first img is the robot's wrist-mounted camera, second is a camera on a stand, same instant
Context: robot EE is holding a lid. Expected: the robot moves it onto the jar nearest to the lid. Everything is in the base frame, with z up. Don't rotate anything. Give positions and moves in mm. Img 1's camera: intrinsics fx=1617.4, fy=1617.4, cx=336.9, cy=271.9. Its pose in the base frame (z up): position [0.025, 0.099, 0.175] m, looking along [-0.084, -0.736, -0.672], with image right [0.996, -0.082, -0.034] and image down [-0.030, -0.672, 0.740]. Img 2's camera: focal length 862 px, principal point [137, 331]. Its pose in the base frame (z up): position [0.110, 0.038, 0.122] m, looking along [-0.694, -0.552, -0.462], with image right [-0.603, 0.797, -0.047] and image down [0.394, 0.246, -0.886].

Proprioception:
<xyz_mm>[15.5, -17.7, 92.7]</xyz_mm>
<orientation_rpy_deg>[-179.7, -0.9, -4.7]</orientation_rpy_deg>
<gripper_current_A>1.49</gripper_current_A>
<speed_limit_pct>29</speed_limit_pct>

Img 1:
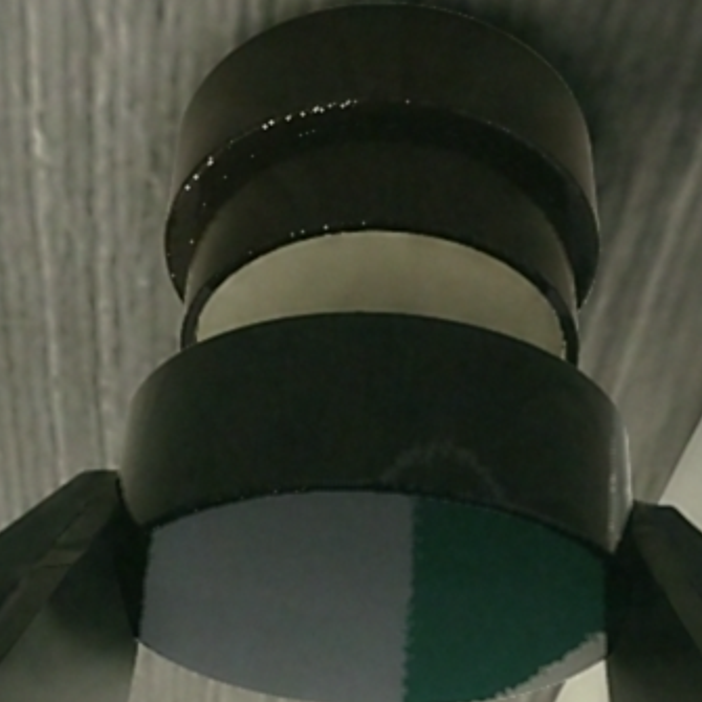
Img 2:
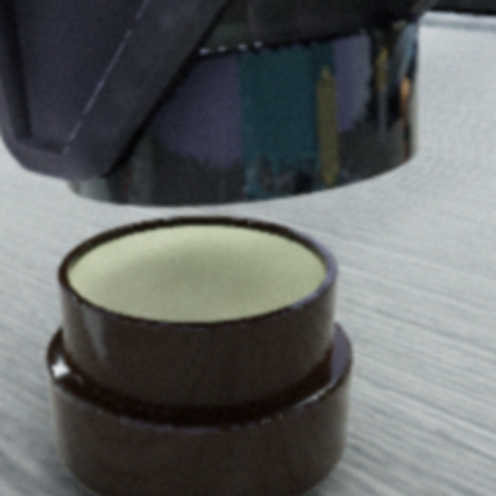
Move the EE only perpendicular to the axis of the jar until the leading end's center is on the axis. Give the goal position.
[15.1, -24.7, 92.7]

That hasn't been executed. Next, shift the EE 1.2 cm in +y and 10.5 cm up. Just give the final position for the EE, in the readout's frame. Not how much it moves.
[15.5, -5.7, 197.7]

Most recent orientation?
[-179.7, -0.9, -4.7]
